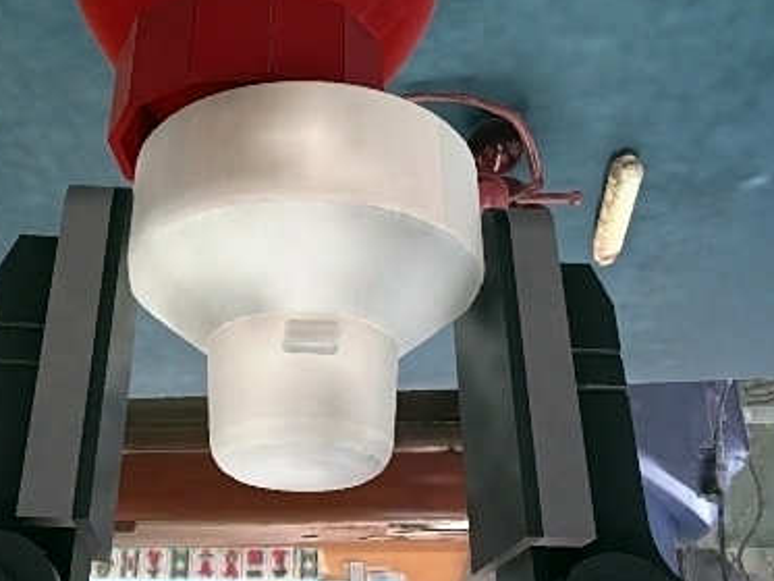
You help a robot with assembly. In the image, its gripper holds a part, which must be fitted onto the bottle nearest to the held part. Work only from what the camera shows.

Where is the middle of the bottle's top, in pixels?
(248, 155)
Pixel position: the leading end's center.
(305, 182)
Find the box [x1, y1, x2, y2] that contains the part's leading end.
[137, 77, 474, 258]
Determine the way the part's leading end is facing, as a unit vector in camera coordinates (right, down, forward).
[0.02, -0.88, 0.47]
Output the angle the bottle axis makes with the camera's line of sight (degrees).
58 degrees
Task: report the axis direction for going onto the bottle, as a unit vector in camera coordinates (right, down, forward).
[0.02, -0.89, 0.46]
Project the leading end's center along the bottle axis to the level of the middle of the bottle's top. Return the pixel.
(305, 146)
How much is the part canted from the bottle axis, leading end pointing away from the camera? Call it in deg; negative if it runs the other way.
1
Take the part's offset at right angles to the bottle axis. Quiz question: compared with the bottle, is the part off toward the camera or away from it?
Toward it
